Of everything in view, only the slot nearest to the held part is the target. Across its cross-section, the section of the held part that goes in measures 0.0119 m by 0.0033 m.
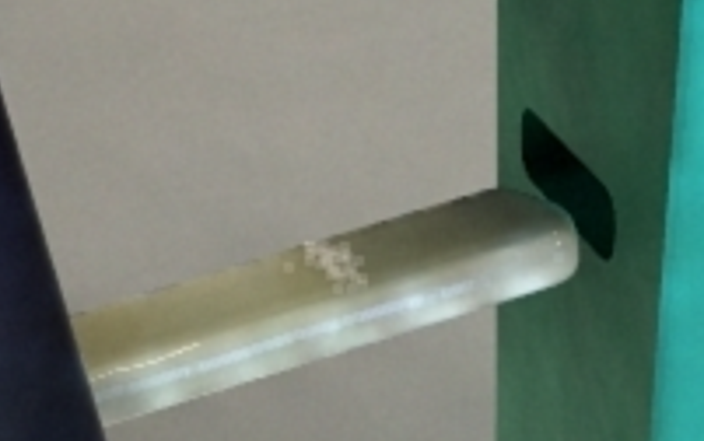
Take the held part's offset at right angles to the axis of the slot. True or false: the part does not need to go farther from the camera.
False
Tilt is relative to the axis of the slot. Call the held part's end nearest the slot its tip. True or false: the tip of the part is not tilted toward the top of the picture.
False
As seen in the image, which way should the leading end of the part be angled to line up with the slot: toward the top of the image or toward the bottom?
bottom
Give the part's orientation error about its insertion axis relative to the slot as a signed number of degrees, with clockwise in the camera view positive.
-12°
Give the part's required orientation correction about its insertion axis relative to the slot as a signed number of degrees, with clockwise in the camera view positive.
12°
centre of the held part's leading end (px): (563, 220)
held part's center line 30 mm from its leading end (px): (105, 362)
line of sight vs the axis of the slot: 67°
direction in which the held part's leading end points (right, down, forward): [0.87, -0.33, 0.36]
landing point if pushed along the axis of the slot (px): (582, 216)
